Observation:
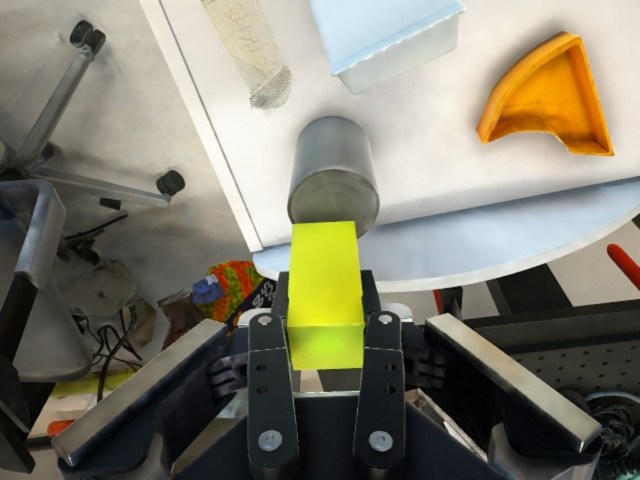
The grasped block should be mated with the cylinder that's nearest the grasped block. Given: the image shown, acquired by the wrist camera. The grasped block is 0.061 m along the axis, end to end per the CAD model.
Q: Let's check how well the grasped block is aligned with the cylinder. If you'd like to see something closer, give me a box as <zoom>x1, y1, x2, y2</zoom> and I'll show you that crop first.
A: <zoom>150, 130, 430, 410</zoom>
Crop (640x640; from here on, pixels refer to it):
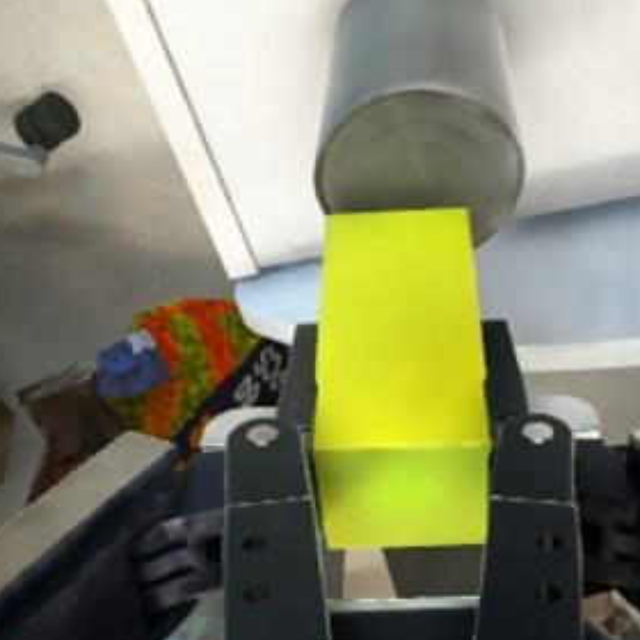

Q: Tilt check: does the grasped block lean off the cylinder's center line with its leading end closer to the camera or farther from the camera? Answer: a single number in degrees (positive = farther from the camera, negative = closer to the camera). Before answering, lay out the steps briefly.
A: If it were straight, the grasped block would be seen about 38° from end-on
It's seen about 42° from end-on
Its rear end leans 42 - 38 = 4° farther from the camera, so its leading end points closer to the camera
So: -4

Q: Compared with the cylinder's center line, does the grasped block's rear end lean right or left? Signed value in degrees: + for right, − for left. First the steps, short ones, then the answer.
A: Leading end at (400, 262)
50 mm back along its center line: (404, 448)
If it were straight, that would be at (398, 437)
The difference has a component of 5.7 px right
At about 5.64 px/mm, that's 5.7 / 5.64 = 1.0 mm
Its rear end leans asin(1.0 / 50) = 1° that way, so its leading end points left
So: +1

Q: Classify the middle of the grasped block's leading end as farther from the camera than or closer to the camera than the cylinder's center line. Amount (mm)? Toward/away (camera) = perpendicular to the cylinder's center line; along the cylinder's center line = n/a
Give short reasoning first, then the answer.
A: Leading end at (400, 262), cylinder at (419, 179)
Gap along the axis ≈ 2.8 mm
Pushed straight on, it lands at (400, 254)
Its miss has a component of 74.1 px farther from the camera
Scale that way ≈ 3.83 px/mm
Offset = 74.1 / 3.83 = 19.3 mm
So: farther, 19.3 mm

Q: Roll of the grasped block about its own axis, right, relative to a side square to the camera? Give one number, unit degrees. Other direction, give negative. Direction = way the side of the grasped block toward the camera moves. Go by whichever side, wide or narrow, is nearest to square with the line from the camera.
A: -2
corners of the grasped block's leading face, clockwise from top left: (325, 212), (468, 205), (469, 307), (338, 313)
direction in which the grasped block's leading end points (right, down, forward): [-0.01, -0.66, 0.75]
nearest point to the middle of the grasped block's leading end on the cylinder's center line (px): (419, 187)
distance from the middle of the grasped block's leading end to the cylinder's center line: 19.8 mm
